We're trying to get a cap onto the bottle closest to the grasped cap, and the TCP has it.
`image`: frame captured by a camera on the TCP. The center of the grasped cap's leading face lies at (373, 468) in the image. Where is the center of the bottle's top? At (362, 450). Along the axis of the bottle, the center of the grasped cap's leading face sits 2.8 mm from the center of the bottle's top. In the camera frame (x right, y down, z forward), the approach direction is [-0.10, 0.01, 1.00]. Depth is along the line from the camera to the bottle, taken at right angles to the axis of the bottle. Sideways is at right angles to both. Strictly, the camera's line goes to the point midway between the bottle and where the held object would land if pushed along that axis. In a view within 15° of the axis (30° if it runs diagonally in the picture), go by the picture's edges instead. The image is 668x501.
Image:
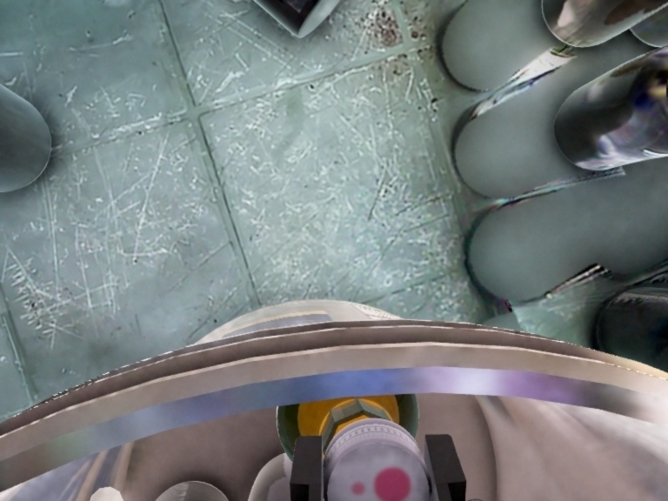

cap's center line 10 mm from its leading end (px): (375, 481)
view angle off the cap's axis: 20°
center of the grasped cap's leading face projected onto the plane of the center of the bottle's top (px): (371, 464)
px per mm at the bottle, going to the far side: 3.4
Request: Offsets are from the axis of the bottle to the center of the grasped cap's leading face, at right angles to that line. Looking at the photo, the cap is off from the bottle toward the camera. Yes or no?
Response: No
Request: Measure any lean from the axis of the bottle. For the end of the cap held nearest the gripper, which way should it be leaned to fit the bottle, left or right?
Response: right
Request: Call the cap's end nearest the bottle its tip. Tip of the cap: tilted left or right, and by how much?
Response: Right by 5°
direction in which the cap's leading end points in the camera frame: [-0.01, -0.01, 1.00]
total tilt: 5°
